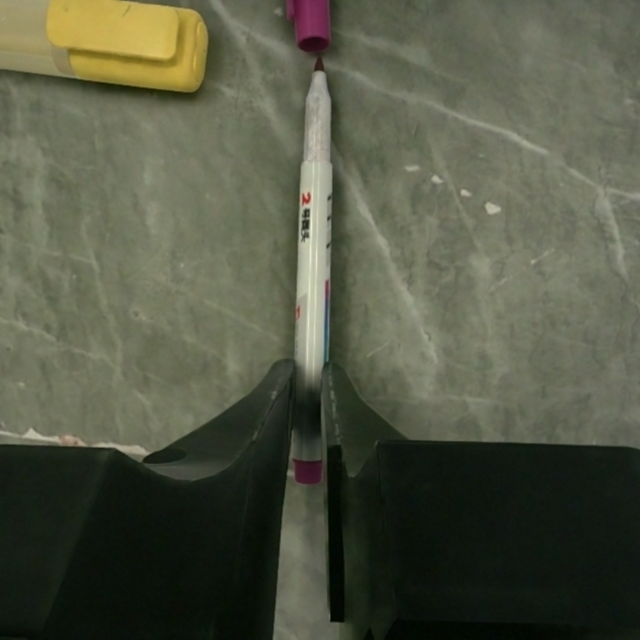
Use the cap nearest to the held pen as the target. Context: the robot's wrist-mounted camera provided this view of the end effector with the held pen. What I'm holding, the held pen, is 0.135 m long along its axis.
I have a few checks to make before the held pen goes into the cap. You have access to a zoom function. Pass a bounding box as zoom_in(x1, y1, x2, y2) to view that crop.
zoom_in(270, 10, 440, 180)
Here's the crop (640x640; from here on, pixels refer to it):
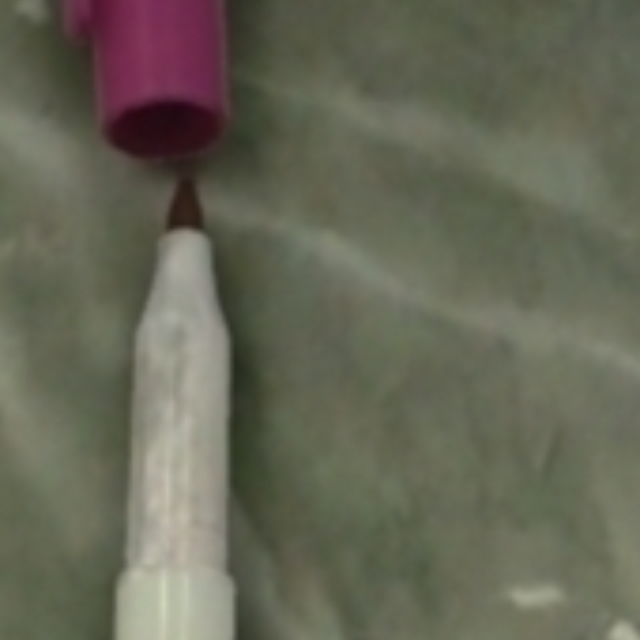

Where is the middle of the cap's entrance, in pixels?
(164, 129)

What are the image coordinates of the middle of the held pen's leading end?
(186, 179)

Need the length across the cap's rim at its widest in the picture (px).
109

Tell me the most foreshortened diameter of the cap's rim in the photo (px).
55

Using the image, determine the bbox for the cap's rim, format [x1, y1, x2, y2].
[109, 100, 218, 157]

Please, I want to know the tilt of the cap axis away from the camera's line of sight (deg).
64

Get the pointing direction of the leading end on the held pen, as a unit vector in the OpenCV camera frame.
[0.03, -1.00, 0.03]

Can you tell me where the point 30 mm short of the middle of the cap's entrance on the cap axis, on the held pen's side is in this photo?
(187, 493)

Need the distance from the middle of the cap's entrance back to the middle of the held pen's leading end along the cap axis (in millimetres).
3

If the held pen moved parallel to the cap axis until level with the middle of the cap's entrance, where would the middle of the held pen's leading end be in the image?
(184, 138)

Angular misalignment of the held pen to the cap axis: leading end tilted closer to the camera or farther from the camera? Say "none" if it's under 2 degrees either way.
farther

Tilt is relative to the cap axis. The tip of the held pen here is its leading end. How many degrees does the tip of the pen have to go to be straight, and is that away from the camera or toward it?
7°, toward the camera

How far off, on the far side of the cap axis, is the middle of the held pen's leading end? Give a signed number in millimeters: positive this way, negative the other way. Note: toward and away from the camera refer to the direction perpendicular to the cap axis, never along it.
2

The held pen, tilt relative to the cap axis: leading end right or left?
right

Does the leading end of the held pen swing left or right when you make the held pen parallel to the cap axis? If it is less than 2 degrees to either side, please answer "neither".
left
